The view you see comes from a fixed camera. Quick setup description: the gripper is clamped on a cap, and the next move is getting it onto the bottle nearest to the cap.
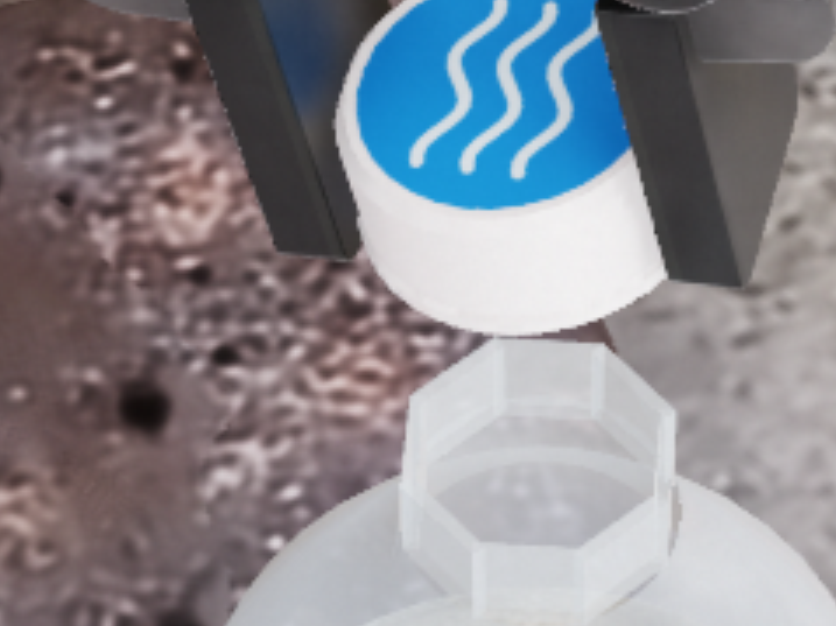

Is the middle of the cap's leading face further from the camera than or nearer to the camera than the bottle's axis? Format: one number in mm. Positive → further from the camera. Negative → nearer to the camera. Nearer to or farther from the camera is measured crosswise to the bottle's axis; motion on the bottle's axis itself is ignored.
3.2
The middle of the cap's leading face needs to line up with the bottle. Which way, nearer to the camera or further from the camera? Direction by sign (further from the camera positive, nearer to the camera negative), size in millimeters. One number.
-3.2
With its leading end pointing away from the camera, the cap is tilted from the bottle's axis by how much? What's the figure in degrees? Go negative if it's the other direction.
0
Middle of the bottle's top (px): [539, 448]
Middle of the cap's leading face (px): [539, 187]
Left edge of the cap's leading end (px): [359, 209]
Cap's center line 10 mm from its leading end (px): [517, 115]
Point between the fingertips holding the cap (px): [544, 175]
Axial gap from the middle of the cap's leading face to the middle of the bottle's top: 34.3 mm
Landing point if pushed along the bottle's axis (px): [540, 419]
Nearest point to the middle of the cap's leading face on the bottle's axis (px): [537, 216]
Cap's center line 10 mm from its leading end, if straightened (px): [538, 115]
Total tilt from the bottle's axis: 11°
